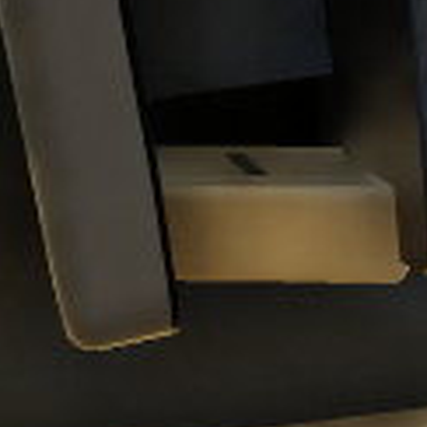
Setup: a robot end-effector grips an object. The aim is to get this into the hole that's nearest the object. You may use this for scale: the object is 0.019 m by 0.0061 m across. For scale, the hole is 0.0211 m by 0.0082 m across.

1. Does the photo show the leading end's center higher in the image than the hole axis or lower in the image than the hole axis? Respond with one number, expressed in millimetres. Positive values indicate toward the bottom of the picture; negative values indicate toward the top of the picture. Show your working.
Leading end at (220, 186), hole at (212, 147)
Gap along the axis ≈ 2.1 mm
Pushed straight in, it lands at (215, 180)
Its miss has a component of 33.0 px toward the bottom of the picture
Scale that way ≈ 13.72 px/mm
Offset = 33.0 / 13.72 = 2.4 mm
Answer: 2.4
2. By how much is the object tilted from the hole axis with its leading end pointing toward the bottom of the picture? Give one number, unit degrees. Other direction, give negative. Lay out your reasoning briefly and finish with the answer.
Leading end at (220, 186)
10 mm back along its center line: (242, 210)
If it were straight, that would be at (244, 220)
The difference has a component of 9.6 px toward the top of the picture
At about 14.86 px/mm, that's 9.6 / 14.86 = 0.6 mm
Its rear end leans asin(0.6 / 10) = 3° that way, so its leading end points toward the bottom of the picture
Answer: 3
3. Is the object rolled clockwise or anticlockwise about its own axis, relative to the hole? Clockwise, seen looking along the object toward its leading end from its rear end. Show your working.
Across its leading end, its midline runs from (216, 227) to (224, 144)
Matched to the hole, that would run from (222, 227) to (218, 145)
So it's rolled about 8° clockwise
Answer: clockwise
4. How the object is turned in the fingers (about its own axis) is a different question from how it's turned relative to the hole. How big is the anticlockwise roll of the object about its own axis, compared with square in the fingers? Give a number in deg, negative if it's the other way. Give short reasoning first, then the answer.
Across its leading end, its midline runs from (216, 227) to (224, 144)
Square in the fingers, that would run from (226, 226) to (214, 145)
So it's rolled about 14° clockwise
Answer: -14
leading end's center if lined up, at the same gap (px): (217, 153)
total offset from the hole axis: 2.5 mm
